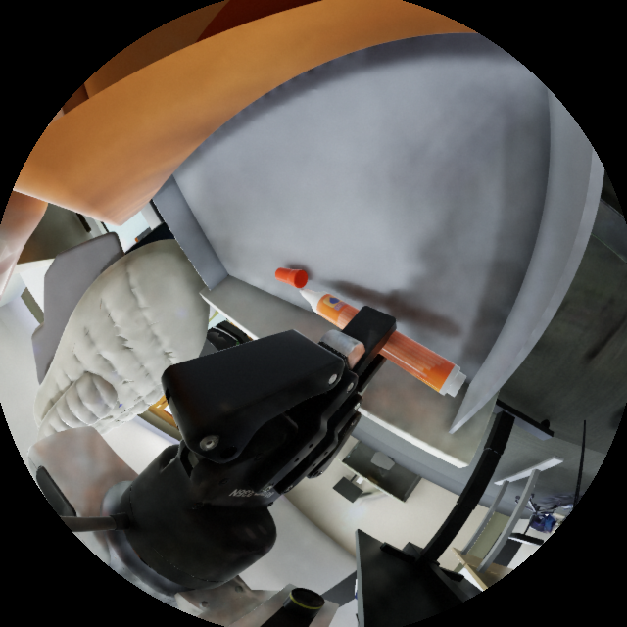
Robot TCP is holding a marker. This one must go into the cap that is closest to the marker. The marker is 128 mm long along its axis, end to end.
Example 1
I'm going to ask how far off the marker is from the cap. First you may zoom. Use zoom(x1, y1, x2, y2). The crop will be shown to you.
zoom(260, 240, 360, 340)
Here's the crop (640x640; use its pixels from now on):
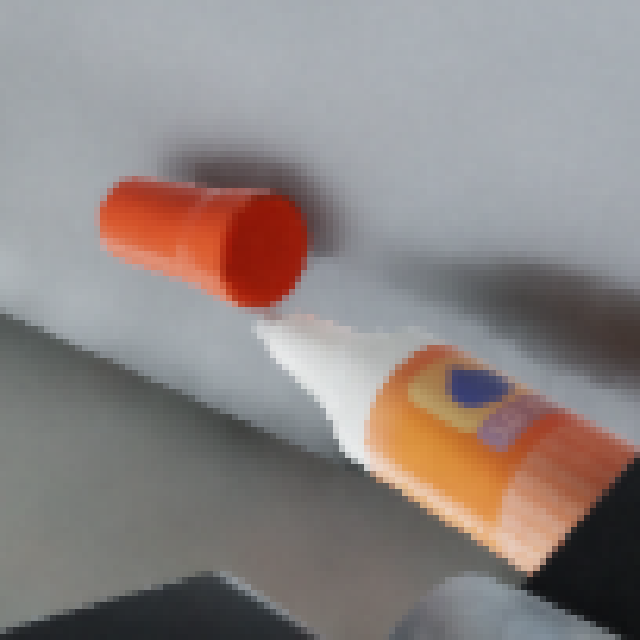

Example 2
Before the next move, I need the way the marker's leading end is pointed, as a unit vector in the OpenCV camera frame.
[-0.63, -0.42, 0.65]

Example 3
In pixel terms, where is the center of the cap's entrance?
(264, 251)

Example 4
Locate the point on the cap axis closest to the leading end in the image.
(270, 252)

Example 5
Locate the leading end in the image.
(262, 321)

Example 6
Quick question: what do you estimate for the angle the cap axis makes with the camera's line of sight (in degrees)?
43°

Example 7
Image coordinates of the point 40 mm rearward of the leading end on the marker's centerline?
(496, 459)

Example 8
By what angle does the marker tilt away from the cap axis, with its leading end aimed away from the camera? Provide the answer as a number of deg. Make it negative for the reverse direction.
1

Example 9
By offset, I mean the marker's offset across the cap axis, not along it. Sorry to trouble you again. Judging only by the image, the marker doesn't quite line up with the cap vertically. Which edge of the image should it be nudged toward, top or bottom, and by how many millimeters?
Top, 8 mm

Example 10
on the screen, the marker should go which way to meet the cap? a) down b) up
b

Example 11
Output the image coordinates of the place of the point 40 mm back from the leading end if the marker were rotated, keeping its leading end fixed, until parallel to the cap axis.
(522, 403)

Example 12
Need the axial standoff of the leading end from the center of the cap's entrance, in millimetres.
1 mm

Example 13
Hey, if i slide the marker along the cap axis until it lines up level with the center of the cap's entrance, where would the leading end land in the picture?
(257, 319)

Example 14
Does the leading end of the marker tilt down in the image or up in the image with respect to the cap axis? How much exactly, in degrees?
Up, 9°

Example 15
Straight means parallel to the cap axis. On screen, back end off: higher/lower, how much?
Lower, 9°

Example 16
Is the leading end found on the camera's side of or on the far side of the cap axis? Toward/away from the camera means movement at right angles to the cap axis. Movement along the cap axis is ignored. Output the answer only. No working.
Far side

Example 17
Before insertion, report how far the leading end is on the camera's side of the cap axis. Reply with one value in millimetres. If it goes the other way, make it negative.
-2
